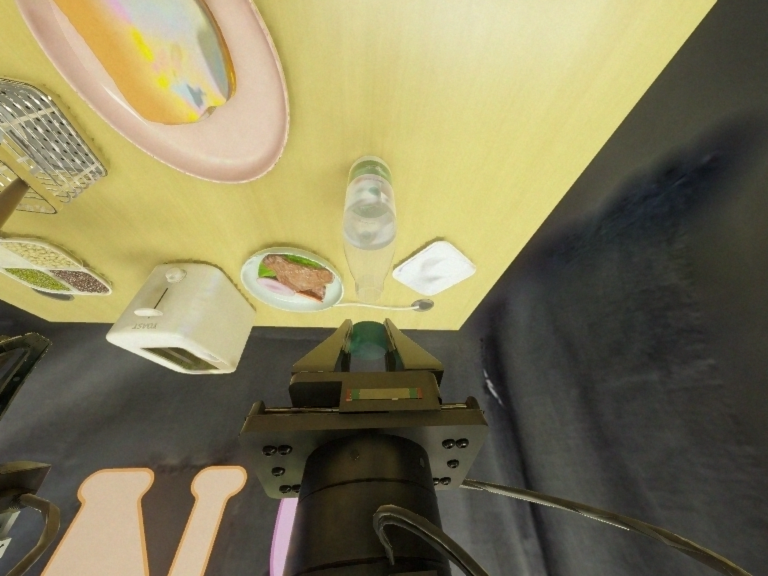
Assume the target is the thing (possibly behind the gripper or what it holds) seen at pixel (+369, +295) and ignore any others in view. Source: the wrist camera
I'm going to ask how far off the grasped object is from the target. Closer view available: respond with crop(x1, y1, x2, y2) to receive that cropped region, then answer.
crop(310, 260, 430, 380)
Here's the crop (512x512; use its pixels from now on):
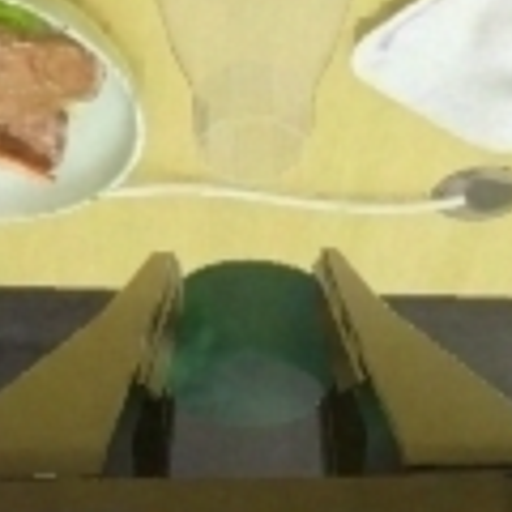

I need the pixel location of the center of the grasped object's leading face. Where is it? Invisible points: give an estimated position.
(250, 304)

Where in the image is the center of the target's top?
(252, 151)

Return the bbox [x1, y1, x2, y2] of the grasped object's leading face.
[167, 258, 332, 344]

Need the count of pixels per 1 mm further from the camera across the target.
2.8

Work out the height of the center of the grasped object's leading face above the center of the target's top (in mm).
32.5 mm

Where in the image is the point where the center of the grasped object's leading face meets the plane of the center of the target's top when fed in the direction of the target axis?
(251, 165)

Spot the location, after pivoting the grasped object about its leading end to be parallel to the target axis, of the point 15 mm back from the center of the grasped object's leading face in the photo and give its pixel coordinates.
(249, 378)

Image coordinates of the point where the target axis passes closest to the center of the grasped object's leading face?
(251, 291)

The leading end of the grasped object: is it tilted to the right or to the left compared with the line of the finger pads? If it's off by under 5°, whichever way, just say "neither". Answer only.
neither

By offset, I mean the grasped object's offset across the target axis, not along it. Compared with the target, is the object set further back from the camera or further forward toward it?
Further back

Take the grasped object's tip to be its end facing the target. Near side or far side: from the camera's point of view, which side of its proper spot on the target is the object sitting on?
Far side

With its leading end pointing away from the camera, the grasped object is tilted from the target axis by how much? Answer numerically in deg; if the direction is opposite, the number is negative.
4

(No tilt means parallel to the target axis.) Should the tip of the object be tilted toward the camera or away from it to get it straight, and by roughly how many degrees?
Toward the camera, 4°
